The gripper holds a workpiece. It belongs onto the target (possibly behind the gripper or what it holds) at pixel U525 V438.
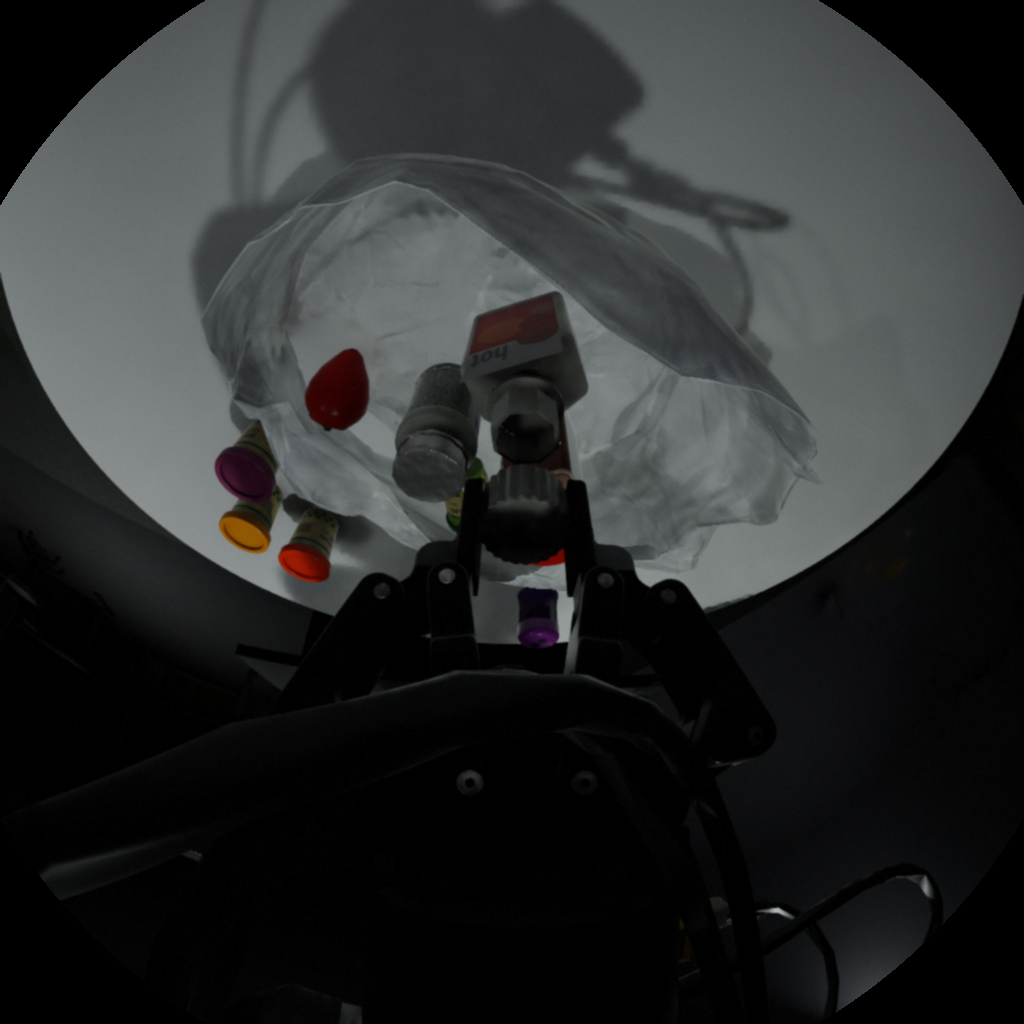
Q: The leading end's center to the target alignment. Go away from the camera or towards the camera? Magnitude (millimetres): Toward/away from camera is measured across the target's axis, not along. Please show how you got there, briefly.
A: Leading end at (524, 500), target at (525, 438)
Gap along the axis ≈ 16.6 mm
Pushed straight on, it lands at (524, 471)
Its miss has a component of 32.9 px away from the camera
Scale that way ≈ 1.94 px/mm
Offset = 32.9 / 1.94 = 17.0 mm
Final answer: Towards, 17.0 mm

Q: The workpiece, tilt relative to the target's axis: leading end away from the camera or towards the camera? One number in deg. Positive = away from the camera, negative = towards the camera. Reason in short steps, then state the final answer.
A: If it were straight, the workpiece would be seen about 46° from end-on
It's seen about 37° from end-on
Its back end leans 46 - 37 = 9° towards the camera, so its leading end points away from the camera
Final answer: +9

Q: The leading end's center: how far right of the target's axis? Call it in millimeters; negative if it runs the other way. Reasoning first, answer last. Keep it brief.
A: Leading end at (524, 500), target at (525, 438)
Gap along the axis ≈ 16.6 mm
Pushed straight on, it lands at (524, 471)
Its miss has a component of 1.1 px left
Scale that way ≈ 2.54 px/mm
Offset = 1.1 / 2.54 = 0.4 mm
Final answer: -0.4
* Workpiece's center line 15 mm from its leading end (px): (524, 526)
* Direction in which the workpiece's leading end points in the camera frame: [0.02, -0.62, 0.79]
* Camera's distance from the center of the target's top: 15.7 cm
